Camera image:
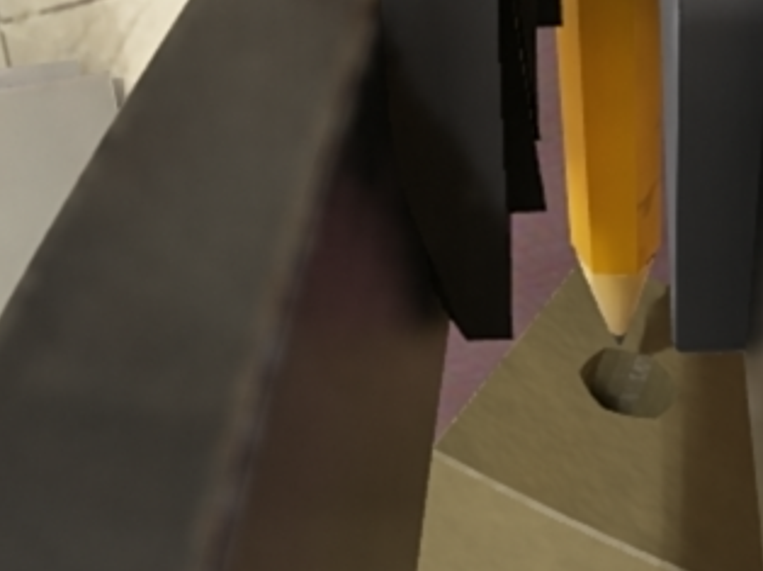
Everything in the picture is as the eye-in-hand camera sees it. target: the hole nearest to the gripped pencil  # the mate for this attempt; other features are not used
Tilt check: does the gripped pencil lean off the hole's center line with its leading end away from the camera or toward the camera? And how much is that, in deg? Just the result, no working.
away, 18°
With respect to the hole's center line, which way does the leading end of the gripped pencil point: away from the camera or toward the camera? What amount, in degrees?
away, 18°
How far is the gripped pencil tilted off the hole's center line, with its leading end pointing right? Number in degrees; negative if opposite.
12
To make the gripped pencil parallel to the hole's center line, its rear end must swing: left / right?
right
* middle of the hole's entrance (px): (629, 382)
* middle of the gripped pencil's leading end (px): (619, 342)
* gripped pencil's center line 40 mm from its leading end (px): (610, 65)
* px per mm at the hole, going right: 9.6
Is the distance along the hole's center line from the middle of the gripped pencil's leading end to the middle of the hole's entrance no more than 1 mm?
no
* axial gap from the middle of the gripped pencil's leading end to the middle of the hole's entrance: 5.6 mm
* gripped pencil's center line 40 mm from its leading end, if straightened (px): (740, 10)
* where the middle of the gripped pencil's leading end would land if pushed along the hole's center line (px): (605, 379)
